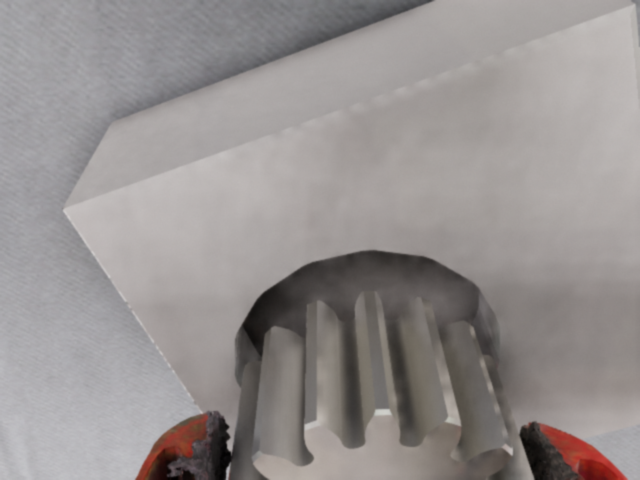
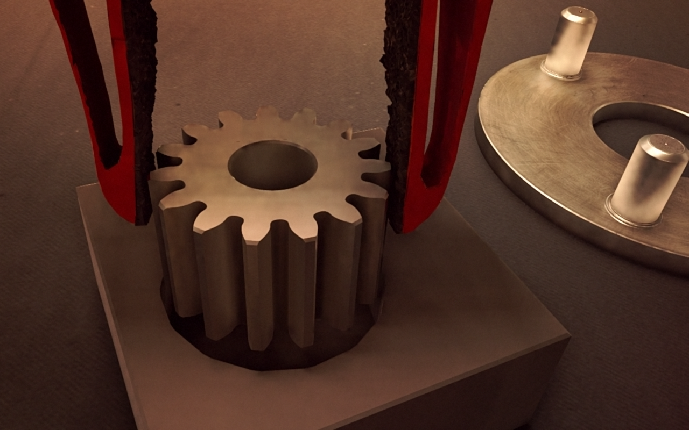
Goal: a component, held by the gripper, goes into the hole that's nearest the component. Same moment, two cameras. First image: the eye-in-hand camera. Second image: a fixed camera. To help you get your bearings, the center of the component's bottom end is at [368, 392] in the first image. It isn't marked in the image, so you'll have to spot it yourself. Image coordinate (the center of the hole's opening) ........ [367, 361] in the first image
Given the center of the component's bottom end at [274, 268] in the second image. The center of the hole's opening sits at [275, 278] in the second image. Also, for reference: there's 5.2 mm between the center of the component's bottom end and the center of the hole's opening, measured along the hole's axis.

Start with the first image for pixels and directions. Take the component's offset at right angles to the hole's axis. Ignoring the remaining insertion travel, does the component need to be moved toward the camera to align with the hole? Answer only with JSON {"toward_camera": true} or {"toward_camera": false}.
{"toward_camera": true}
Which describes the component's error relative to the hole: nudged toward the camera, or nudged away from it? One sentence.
It's nudged away from the camera.
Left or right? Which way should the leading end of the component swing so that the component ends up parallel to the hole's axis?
left
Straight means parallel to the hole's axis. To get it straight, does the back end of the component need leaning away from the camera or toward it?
Away from the camera
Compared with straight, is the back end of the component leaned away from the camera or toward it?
Toward the camera
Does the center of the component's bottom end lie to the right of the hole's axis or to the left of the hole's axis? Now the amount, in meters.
0.0006 m left
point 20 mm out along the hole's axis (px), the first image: [380, 456]
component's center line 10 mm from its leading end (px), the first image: [372, 438]
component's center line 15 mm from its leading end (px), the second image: [273, 209]
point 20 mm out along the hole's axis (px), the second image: [277, 204]
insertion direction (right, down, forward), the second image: [-0.09, 0.76, 0.64]
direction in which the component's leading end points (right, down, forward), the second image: [-0.05, 0.78, 0.62]
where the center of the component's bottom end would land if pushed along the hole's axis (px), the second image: [274, 286]
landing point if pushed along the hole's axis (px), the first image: [365, 370]
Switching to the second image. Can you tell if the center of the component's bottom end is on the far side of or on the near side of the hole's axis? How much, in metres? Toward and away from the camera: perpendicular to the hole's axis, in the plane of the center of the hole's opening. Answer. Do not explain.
0.0023 m to the near side
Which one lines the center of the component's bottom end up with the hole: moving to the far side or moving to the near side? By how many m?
0.0023 m to the far side
